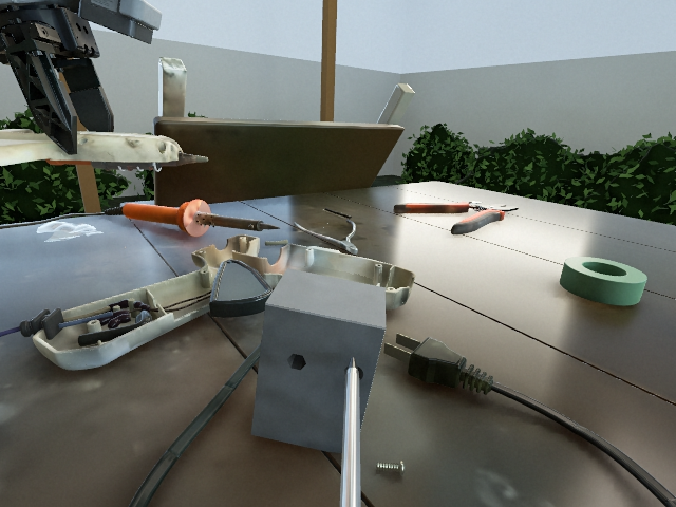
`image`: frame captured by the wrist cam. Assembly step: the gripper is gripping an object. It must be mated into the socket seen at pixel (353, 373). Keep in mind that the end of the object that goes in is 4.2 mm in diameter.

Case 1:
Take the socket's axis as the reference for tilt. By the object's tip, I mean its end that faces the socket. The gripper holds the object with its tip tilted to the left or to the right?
The tip is tilted to the left.
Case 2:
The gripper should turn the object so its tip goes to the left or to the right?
So the tip goes to the right.
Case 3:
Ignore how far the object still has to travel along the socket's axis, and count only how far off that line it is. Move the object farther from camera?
Yes
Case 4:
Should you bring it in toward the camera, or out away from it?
Out away from it
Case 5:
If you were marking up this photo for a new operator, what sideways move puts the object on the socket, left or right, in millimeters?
Right, 0.8 mm
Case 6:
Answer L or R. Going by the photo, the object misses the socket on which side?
L
